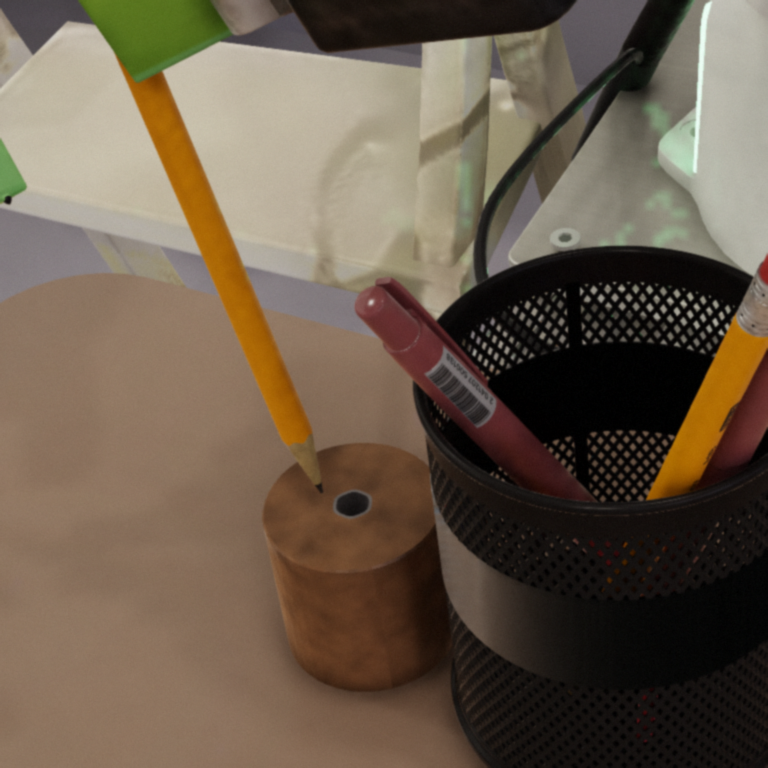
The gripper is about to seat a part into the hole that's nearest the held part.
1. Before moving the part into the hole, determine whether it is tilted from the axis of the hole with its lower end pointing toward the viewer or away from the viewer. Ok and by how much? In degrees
5 deg toward

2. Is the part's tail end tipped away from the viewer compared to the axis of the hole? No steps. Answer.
Yes
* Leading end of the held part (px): (321, 492)
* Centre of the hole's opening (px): (352, 504)

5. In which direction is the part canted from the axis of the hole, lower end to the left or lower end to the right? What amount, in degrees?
10 deg right

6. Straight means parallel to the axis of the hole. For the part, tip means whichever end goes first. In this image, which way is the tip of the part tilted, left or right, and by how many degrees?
Right, 10 degrees
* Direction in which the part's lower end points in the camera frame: [0.29, 0.77, 0.57]
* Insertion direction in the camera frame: [0.11, 0.75, 0.65]
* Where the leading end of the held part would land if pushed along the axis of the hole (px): (323, 501)

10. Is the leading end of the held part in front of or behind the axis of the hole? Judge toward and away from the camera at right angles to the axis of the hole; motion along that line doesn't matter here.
Behind

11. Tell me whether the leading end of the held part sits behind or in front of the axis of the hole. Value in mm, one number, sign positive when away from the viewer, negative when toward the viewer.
2.4
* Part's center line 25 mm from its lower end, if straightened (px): (307, 413)
